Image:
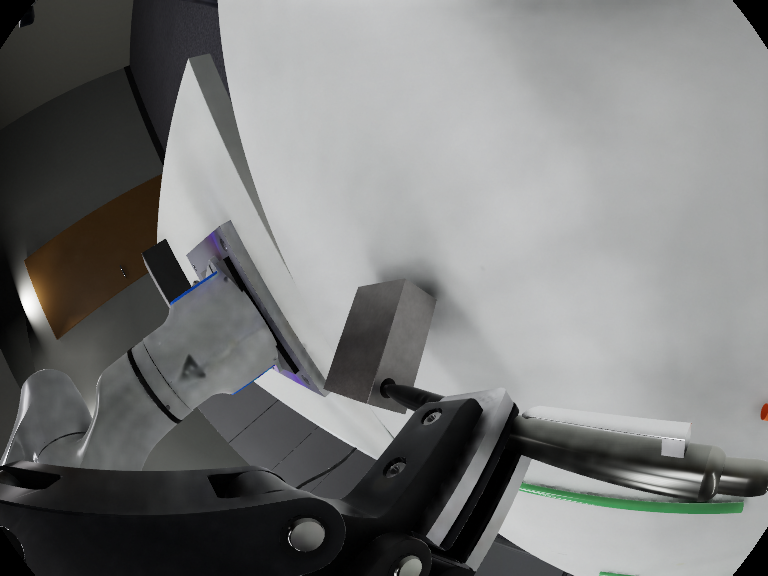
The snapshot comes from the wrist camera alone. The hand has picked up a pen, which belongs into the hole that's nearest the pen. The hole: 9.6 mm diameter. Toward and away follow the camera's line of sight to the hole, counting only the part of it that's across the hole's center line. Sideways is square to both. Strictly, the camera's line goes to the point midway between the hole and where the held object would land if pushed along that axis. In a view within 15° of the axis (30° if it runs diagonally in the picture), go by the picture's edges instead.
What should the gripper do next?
Swing the pen's tail end 4° up in the image and 17° away from the camera, pivoting on its leading end. Shift the pen 1.9 mm away from the camera. Then push it straight in.
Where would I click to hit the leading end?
(386, 388)
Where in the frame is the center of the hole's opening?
(388, 388)
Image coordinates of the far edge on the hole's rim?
(395, 389)
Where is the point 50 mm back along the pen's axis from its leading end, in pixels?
(448, 411)
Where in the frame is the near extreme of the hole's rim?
(380, 386)
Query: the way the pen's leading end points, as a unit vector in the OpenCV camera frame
[-0.37, 0.15, 0.92]
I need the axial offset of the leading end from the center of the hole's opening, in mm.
1.3 mm
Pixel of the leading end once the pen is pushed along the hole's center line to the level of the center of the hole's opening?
(384, 388)
